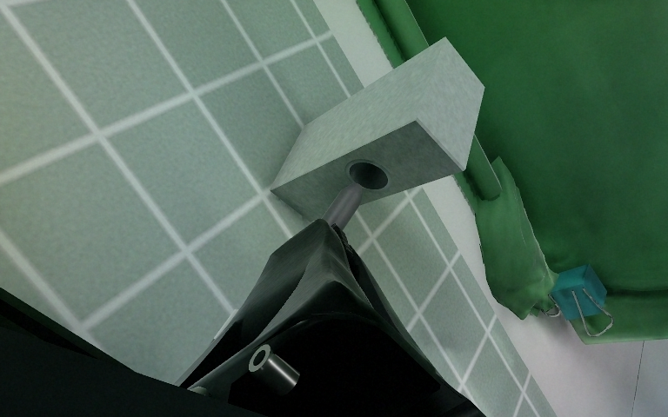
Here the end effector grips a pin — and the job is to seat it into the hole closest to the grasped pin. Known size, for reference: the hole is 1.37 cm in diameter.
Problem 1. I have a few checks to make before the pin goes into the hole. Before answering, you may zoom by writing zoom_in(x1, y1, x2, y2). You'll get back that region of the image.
zoom_in(310, 140, 410, 240)
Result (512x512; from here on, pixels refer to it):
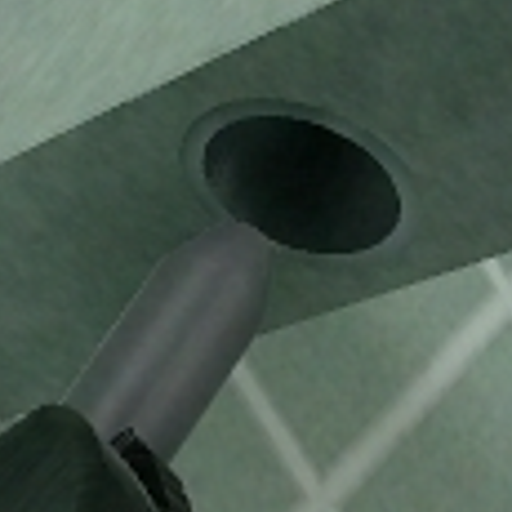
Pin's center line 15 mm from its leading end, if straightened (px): [176, 419]
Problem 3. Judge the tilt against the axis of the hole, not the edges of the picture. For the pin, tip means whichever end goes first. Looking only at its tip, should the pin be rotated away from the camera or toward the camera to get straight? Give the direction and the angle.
Away from the camera, 8°
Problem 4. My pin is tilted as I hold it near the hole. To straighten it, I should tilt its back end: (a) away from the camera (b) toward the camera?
b
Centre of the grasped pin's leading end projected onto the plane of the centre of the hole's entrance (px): [268, 190]
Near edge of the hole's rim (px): [325, 126]
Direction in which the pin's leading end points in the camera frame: [0.53, -0.76, 0.38]
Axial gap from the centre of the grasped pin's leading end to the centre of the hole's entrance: 4.2 mm
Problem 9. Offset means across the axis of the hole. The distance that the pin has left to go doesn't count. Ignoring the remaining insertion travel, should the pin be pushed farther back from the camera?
No.
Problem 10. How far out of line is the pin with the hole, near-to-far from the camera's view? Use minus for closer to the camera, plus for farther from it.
+1.7 mm
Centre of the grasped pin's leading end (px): [249, 238]
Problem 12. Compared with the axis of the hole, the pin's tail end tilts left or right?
Left
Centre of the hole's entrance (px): [300, 187]
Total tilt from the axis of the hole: 14°
